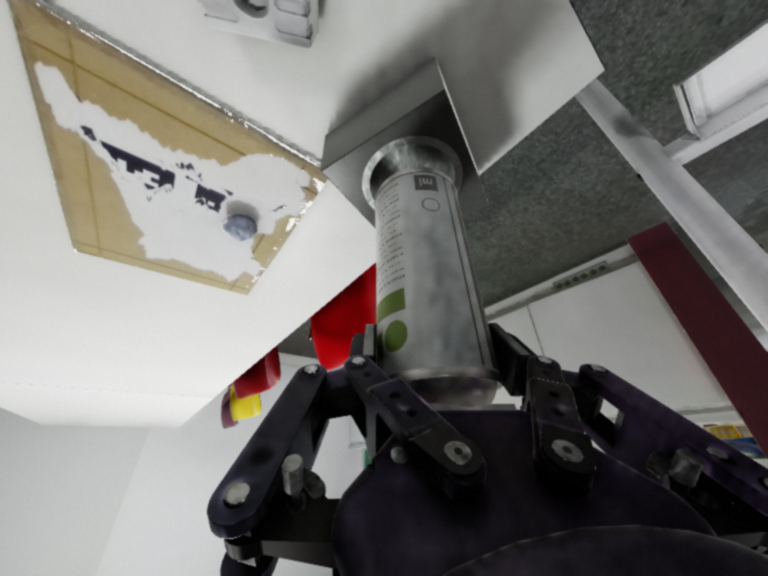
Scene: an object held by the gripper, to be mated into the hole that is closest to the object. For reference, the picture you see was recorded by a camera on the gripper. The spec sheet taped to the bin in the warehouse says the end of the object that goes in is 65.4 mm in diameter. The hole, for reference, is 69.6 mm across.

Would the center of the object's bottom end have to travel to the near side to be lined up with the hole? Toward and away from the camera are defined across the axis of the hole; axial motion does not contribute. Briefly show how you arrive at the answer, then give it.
Leading end at (415, 203), hole at (411, 185)
Gap along the axis ≈ 18.6 mm
Pushed straight in, it lands at (413, 188)
Its miss has a component of 3.3 px to the far side
Scale that way ≈ 1.0 px/mm
Offset = 3.3 / 1.0 = 3.3 mm
Final answer: Yes
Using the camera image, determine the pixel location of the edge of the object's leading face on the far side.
(418, 231)
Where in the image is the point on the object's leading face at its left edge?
(375, 210)
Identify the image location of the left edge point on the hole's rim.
(370, 192)
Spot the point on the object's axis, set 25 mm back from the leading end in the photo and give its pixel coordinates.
(418, 226)
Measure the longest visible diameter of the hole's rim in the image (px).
86 px
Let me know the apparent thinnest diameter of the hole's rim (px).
71 px
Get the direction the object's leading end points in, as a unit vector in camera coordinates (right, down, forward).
[-0.02, -0.85, 0.52]
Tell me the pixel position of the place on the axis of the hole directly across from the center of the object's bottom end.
(413, 200)
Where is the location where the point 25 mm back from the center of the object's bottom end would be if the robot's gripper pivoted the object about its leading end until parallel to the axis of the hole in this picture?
(418, 226)
